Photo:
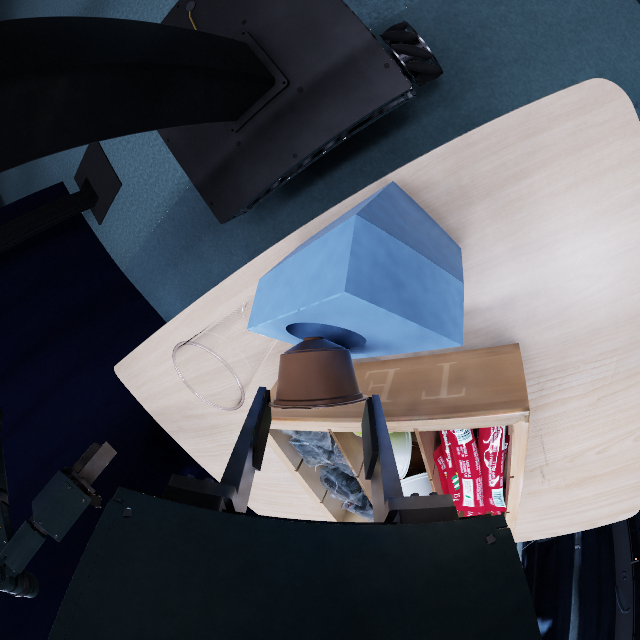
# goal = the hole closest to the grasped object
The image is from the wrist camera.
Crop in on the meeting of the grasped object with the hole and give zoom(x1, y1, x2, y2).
zoom(220, 240, 420, 440)
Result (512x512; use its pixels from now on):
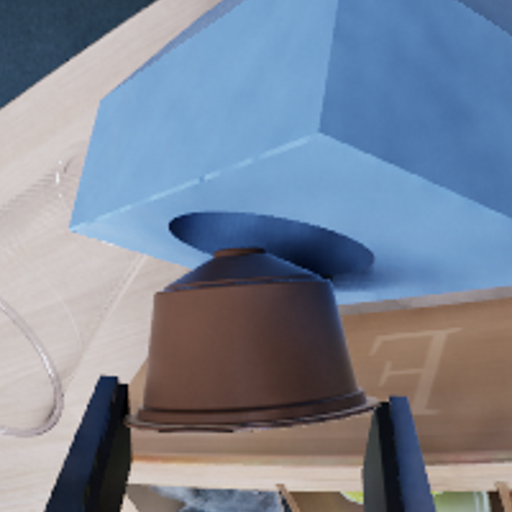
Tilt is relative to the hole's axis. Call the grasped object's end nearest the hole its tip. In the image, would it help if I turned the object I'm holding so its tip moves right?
Yes
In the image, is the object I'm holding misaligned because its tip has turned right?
No
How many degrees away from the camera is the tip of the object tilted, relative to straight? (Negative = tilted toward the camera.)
-9°
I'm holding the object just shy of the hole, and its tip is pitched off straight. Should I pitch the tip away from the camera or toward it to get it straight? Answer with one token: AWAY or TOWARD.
AWAY
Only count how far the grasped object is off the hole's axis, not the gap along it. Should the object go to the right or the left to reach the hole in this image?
The right
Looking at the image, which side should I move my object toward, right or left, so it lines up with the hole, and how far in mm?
Right, 6.4 mm
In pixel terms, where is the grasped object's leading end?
(239, 249)
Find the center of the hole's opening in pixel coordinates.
(270, 246)
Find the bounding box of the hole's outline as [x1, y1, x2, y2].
[168, 211, 374, 274]
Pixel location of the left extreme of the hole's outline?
(168, 227)
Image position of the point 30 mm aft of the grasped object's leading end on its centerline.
(250, 389)
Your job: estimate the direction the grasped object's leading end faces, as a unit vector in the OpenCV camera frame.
[-0.08, -0.99, 0.14]
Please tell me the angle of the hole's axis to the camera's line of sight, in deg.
76°
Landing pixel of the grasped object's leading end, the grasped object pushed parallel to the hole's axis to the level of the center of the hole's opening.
(241, 241)
